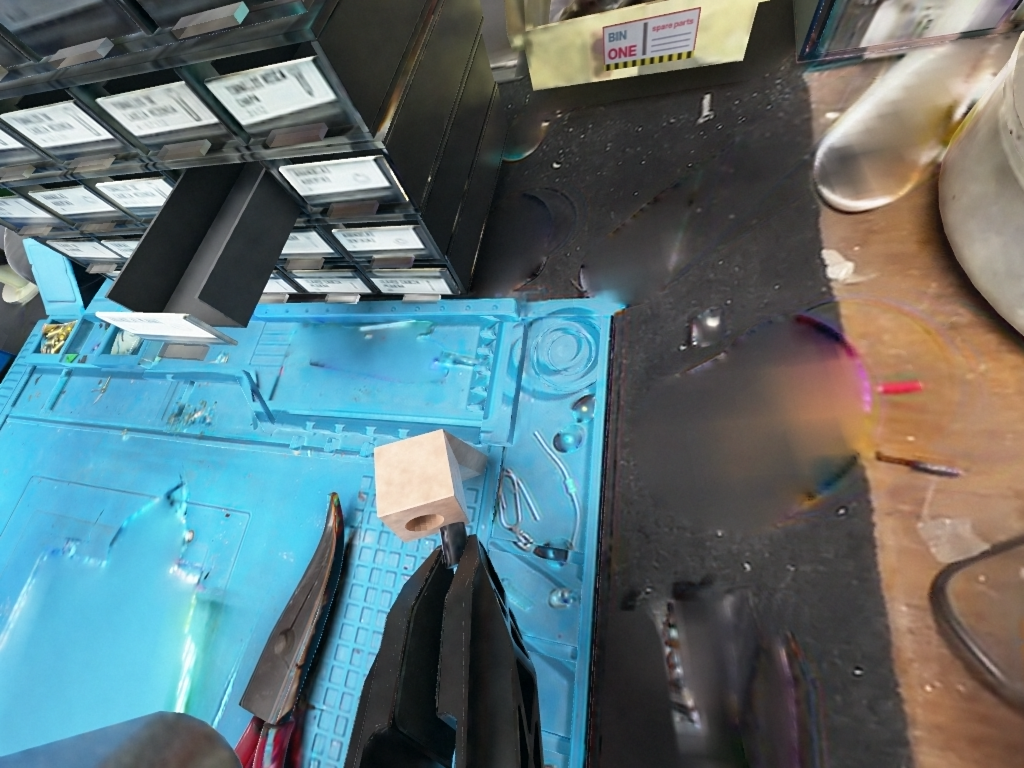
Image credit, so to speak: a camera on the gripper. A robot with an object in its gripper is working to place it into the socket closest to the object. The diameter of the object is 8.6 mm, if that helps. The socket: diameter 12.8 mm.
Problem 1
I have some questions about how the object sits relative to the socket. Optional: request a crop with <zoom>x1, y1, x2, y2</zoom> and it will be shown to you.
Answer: <zoom>370, 470, 530, 630</zoom>
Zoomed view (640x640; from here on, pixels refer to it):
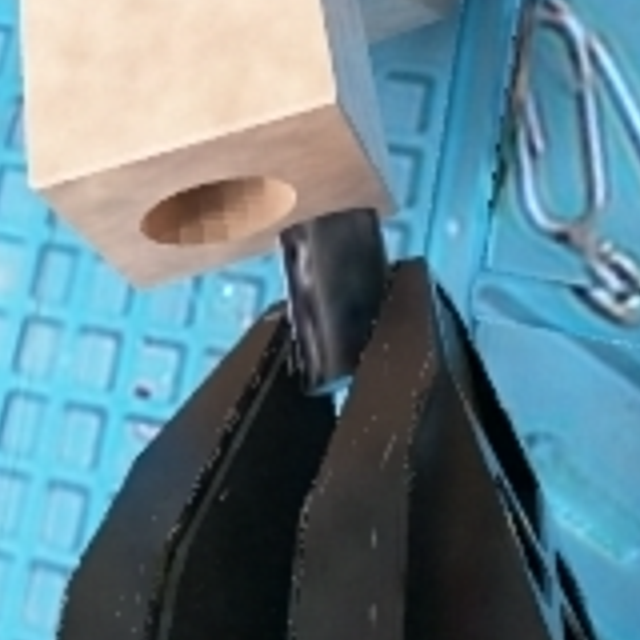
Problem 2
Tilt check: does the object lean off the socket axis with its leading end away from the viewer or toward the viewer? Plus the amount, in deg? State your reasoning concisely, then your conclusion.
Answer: If it were straight, the object would be seen about 69° from end-on
It's seen about 80° from end-on
Its rear end leans 80 - 69 = 11° away from the viewer, so its leading end points toward the viewer
Final answer: toward, 11°
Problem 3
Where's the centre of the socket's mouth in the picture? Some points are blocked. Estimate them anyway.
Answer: [219, 212]
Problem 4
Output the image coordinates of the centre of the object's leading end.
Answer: [327, 223]
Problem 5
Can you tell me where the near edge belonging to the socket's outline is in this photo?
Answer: [212, 181]
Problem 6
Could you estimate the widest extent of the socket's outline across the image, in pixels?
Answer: 160 px
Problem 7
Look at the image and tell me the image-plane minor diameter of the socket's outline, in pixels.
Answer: 61 px
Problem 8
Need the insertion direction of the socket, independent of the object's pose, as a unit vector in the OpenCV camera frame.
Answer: [-0.25, -0.74, 0.62]
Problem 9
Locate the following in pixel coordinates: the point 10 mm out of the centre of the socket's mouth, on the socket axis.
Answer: [234, 332]
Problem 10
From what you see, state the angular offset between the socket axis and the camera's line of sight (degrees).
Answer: 68°
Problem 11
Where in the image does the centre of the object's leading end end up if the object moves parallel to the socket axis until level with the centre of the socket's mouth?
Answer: [321, 189]
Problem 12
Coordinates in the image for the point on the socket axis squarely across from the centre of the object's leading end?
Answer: [223, 248]
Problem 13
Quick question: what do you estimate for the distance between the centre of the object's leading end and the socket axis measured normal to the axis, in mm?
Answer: 8.6 mm
